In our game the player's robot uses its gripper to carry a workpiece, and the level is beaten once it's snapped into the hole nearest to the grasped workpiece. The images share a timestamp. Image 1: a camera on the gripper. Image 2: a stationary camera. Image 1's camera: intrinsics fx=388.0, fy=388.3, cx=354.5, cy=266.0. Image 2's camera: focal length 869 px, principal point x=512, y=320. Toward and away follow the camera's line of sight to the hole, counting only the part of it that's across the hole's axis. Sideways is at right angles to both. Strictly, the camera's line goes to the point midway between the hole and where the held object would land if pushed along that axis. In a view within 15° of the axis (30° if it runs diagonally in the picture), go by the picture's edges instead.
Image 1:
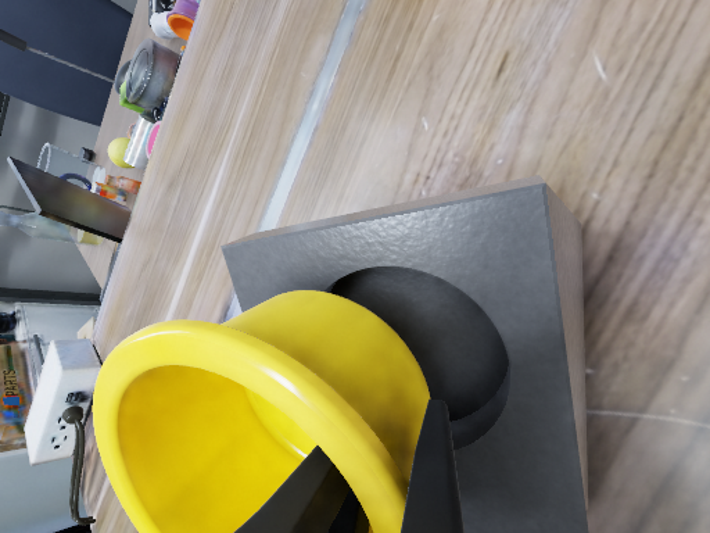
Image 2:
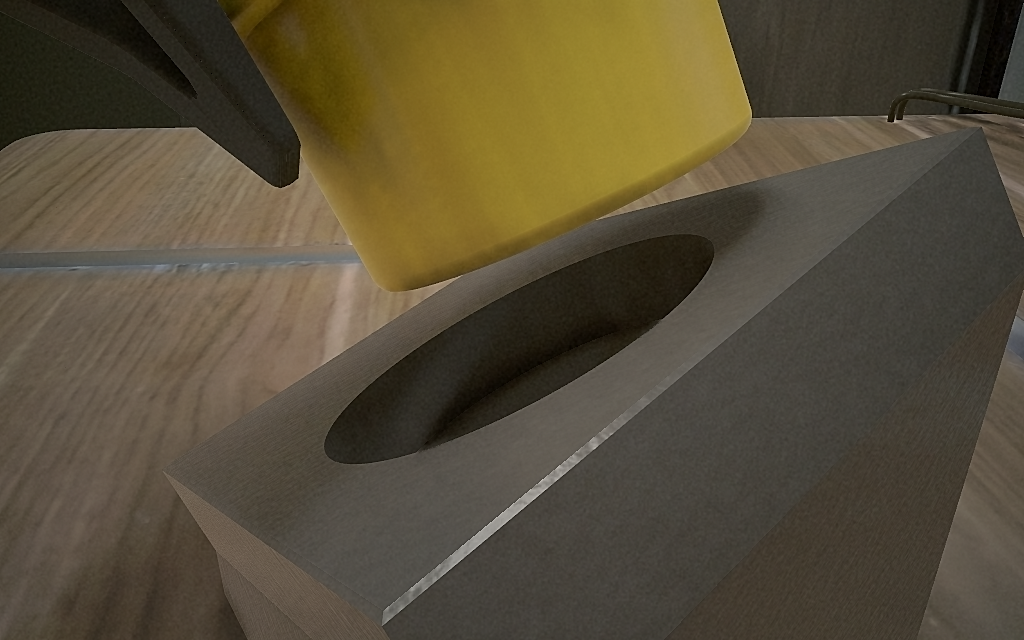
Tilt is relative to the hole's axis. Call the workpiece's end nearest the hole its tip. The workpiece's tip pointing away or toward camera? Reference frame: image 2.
toward
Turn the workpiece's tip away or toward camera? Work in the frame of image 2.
away
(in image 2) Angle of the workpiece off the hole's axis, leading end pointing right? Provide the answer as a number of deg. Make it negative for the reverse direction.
-3.1
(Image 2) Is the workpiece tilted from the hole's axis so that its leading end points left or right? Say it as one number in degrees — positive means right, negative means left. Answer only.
-3.1
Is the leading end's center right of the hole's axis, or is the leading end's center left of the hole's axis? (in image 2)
Right
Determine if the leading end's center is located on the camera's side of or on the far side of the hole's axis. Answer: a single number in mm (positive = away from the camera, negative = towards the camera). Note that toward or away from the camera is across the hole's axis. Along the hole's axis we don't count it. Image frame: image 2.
8.0
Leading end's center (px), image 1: x=328, y=386
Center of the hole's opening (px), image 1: x=397, y=366
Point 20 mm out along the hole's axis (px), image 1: x=379, y=403
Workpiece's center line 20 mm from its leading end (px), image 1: x=295, y=427
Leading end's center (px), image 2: x=562, y=208
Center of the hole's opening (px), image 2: x=513, y=337
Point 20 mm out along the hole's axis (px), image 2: x=455, y=230
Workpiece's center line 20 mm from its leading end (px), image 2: x=513, y=97
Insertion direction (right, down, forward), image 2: [0.46, 0.86, 0.22]
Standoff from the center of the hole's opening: 13.9 mm
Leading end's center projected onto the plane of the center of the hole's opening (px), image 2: x=599, y=280
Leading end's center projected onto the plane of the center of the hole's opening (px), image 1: x=345, y=363
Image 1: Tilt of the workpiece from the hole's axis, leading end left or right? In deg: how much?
Right, 2.8°
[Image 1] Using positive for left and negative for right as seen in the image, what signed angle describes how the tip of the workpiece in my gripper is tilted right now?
-2.8°
